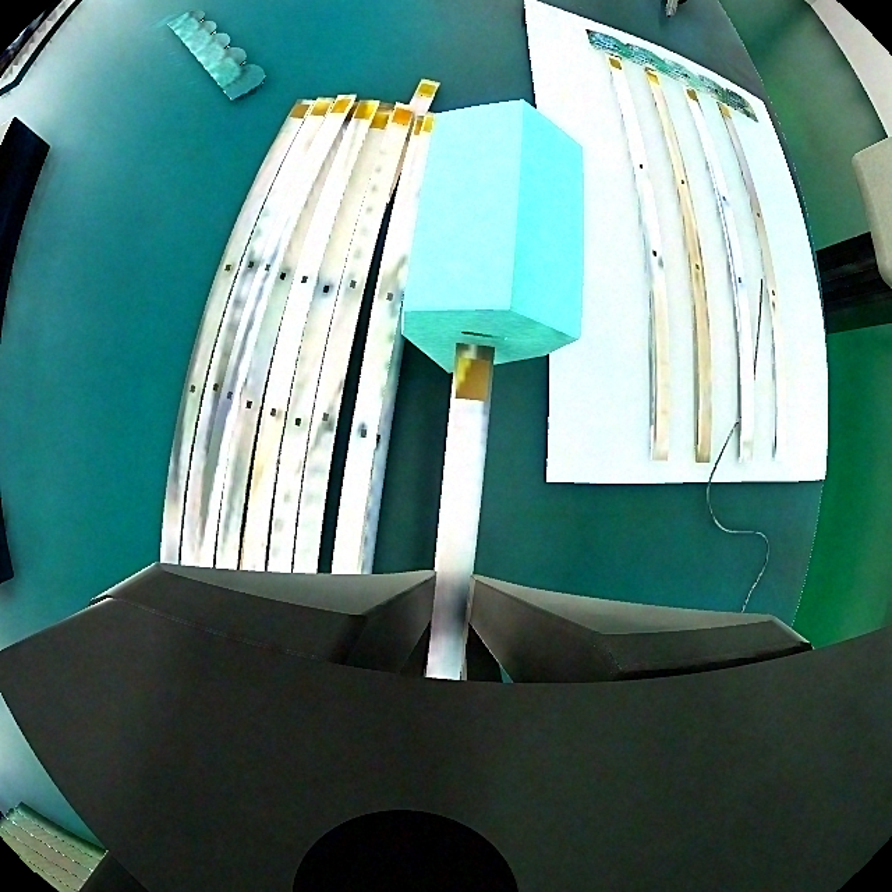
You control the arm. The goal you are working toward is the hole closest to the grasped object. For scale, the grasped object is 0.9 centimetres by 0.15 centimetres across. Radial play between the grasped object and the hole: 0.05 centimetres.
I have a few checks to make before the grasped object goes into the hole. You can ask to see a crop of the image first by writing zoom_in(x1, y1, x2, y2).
zoom_in(400, 290, 540, 430)
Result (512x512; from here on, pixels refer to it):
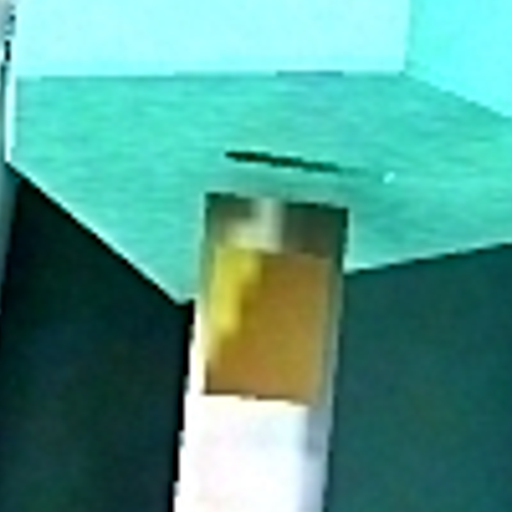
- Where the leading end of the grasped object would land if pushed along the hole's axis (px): (279, 184)
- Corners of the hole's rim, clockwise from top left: (230, 148), (396, 174), (385, 182), (224, 158)
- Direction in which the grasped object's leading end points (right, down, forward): [0.10, -1.00, 0.00]
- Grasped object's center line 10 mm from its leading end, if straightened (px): (260, 355)
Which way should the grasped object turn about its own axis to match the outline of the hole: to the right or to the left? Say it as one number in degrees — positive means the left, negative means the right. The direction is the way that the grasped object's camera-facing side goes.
-7
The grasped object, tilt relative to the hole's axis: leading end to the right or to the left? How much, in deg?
1° left
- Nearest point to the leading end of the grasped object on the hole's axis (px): (308, 183)
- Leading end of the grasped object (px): (277, 201)
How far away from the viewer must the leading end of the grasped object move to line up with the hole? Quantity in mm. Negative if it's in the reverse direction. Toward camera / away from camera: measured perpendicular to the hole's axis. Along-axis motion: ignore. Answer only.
-6
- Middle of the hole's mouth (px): (310, 165)
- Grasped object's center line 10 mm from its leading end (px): (263, 354)
